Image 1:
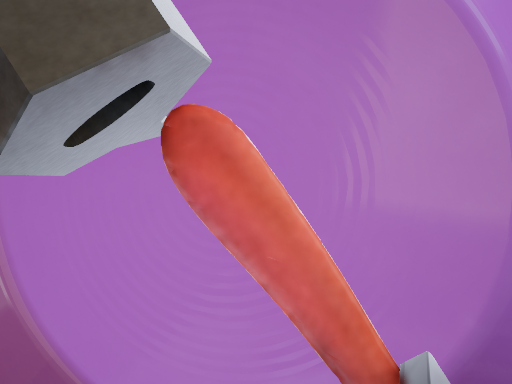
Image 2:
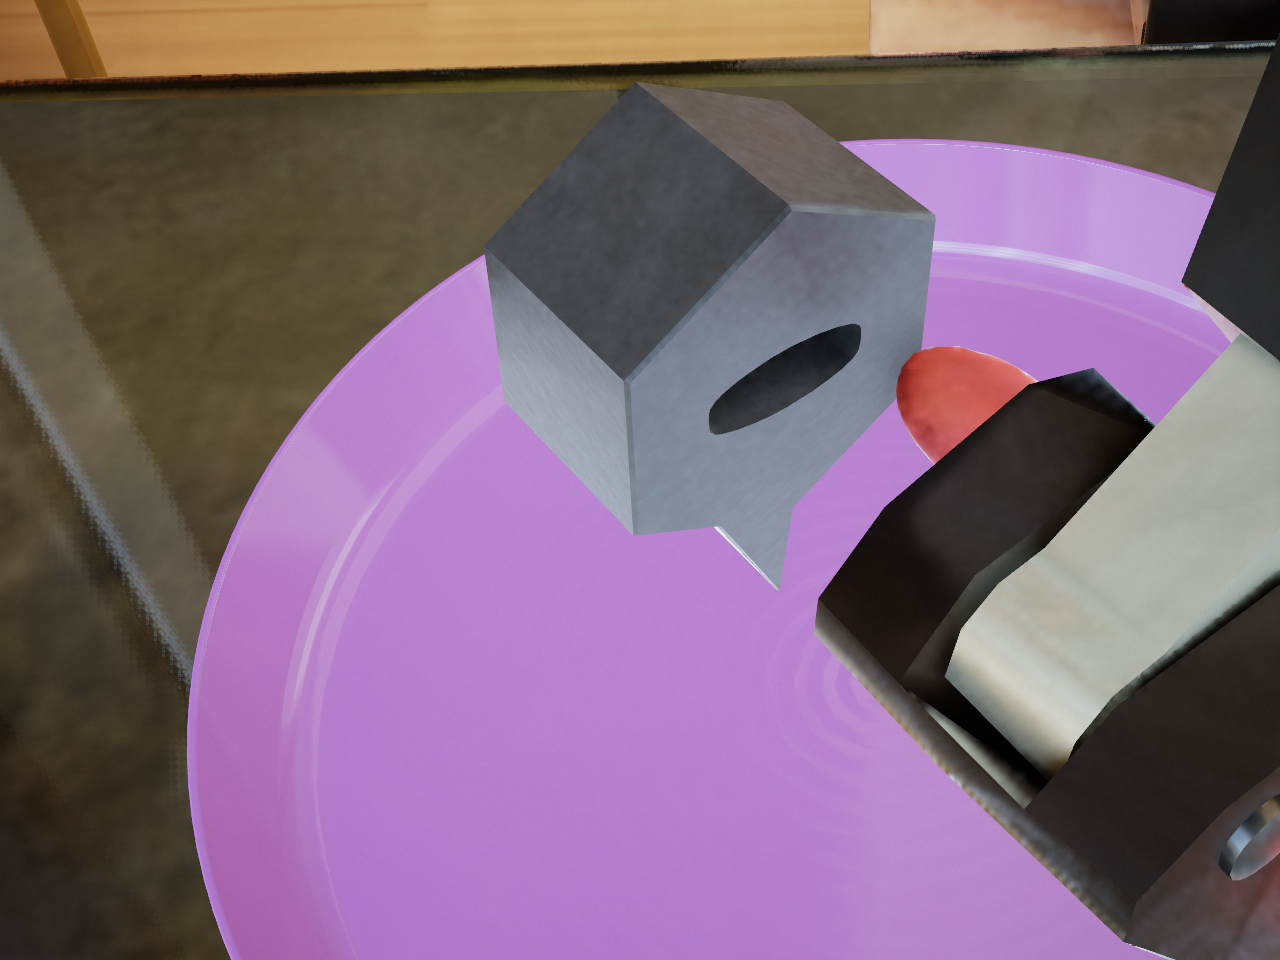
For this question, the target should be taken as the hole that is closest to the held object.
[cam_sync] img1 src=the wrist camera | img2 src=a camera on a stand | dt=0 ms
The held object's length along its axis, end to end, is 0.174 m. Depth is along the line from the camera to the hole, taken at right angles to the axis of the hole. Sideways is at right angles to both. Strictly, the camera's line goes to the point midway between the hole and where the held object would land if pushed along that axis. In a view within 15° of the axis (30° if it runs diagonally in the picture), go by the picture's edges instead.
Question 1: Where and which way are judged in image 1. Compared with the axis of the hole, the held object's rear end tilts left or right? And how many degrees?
Right, 2°

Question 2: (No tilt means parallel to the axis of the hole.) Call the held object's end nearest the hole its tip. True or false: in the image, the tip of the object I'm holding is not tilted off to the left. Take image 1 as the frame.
False

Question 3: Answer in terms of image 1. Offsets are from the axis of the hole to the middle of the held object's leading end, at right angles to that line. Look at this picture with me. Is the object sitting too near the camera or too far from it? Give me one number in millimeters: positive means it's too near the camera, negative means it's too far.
+6.4 mm

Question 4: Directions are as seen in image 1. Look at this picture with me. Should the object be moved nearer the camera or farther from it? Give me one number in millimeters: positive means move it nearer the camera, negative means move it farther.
-6.4 mm

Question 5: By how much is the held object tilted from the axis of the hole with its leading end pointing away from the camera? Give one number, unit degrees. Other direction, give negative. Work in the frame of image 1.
-5

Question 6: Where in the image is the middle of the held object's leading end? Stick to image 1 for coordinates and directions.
(173,108)

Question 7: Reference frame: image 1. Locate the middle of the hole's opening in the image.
(109,114)

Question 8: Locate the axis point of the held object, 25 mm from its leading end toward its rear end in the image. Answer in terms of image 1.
(241,206)

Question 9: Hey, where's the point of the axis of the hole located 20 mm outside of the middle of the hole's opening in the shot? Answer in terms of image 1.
(157,189)

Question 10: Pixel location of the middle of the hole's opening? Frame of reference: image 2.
(786,379)

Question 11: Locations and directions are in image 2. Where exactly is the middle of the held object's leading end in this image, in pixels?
(914,355)

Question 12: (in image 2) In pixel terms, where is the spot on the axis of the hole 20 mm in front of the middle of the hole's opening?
(890,471)

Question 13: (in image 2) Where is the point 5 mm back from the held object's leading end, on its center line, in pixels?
(940,379)

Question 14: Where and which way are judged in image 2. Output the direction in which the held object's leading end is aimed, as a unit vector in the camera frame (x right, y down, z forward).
[-0.58, -0.65, 0.48]

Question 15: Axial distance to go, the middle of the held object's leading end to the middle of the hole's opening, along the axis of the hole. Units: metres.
0.0087 m

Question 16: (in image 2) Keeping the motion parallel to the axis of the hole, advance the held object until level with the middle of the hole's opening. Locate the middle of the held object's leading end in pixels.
(869,317)

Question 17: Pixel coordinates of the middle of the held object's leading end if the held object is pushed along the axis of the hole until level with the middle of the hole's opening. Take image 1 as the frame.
(151,75)

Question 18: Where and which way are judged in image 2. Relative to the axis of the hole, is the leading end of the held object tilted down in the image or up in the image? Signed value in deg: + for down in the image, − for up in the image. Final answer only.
-3

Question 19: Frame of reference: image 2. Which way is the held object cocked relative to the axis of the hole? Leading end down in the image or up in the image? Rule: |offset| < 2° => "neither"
Up
